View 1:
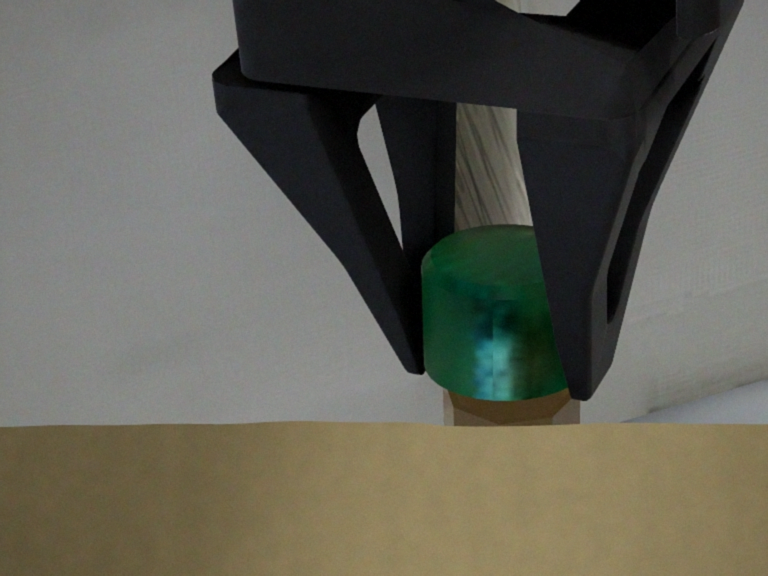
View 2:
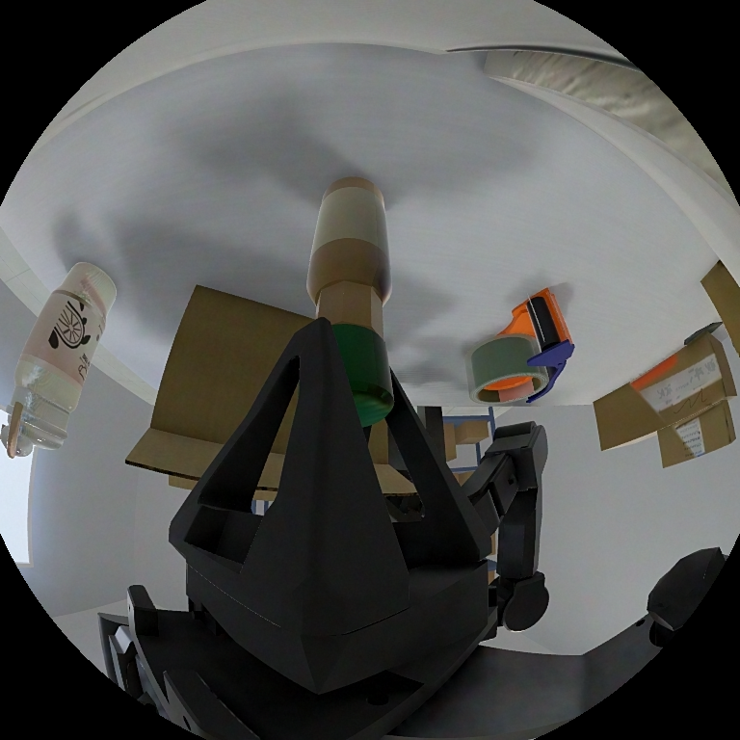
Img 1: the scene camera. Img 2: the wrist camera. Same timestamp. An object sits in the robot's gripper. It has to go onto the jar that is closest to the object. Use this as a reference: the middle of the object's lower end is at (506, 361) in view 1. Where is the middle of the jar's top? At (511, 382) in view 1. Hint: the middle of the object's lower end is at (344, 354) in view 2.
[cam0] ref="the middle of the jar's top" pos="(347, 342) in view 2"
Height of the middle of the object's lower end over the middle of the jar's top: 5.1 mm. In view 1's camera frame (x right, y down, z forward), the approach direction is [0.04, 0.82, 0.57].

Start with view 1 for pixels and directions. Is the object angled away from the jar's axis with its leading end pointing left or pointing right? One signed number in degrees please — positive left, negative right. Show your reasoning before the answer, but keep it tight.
Leading end at (506, 361)
20 mm back along its center line: (503, 267)
If it were straight, that would be at (505, 275)
The difference has a component of 1.5 px left
At about 5.34 px/mm, that's 1.5 / 5.34 = 0.3 mm
Its tail end leans asin(0.3 / 20) = 1° that way, so its leading end points right
Answer: -1
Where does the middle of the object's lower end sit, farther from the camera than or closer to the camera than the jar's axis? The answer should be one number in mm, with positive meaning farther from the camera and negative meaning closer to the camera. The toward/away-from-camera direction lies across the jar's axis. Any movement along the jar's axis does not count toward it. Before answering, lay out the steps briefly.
View 1: leading end at (506, 361), jar at (511, 382)
View 2: leading end at (344, 354), jar at (347, 342)
Let g be the gap along the axis, d the offset away from view 1's camera, and s the offset to the right in view 1
s ≈ -0.9 mm
In view 1 it looks 4.0 mm out along the axis: 0.8 g + 0.6 d = 4.0
In view 2 it looks 4.2 mm out along the axis: 0.85 g - 0.47 d + 0.23 s = 4.2
Solving: g = 5.1 mm, d = -0.1 mm
Answer: -0.1
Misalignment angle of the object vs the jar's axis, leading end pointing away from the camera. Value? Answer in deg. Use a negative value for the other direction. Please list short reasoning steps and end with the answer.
If it were straight, the object would be seen about 53° from end-on
It's seen about 62° from end-on
Its tail end leans 62 - 53 = 9° farther from the camera, so its leading end points closer to the camera
Answer: -9
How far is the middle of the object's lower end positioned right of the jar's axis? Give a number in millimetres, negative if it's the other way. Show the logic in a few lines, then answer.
Leading end at (506, 361), jar at (511, 382)
Gap along the axis ≈ 5.1 mm
Pushed straight on, it lands at (506, 382)
Its miss has a component of 4.7 px left
Scale that way ≈ 5.18 px/mm
Offset = 4.7 / 5.18 = 0.9 mm
Answer: -0.9
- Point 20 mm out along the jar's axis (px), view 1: (510, 297)
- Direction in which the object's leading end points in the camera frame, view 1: [0.05, 0.90, 0.43]
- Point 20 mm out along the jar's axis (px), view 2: (345, 393)
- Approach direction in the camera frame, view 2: [0.00, -0.90, 0.44]
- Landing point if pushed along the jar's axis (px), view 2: (344, 342)
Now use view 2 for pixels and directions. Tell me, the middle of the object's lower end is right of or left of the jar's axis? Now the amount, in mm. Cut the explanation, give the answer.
Left, 0.8 mm
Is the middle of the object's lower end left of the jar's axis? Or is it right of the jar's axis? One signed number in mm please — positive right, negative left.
-0.8
